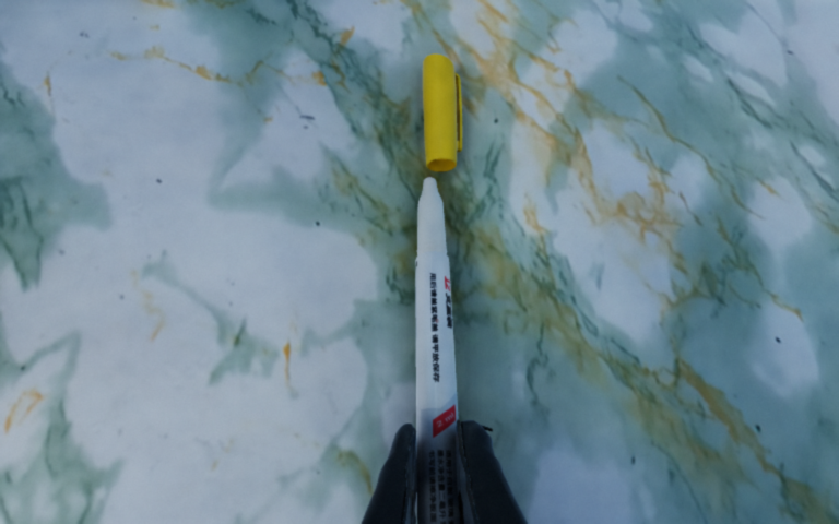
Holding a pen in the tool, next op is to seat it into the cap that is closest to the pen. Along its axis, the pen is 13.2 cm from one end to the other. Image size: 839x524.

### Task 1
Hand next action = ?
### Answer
Swing the pen's rear end 14.6° away from the camera, pivoting on its leading end. Shift the pen 4.2 mm right and 3.8 mm away from the camera. Then slide it straight in.
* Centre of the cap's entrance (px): (441, 165)
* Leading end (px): (429, 175)
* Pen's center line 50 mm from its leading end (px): (433, 313)
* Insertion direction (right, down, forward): [-0.01, -0.97, 0.25]
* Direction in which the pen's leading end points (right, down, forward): [-0.01, -0.87, 0.49]
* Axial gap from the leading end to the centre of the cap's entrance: 5.4 mm
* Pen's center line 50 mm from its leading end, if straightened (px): (432, 324)
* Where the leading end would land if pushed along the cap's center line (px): (429, 160)
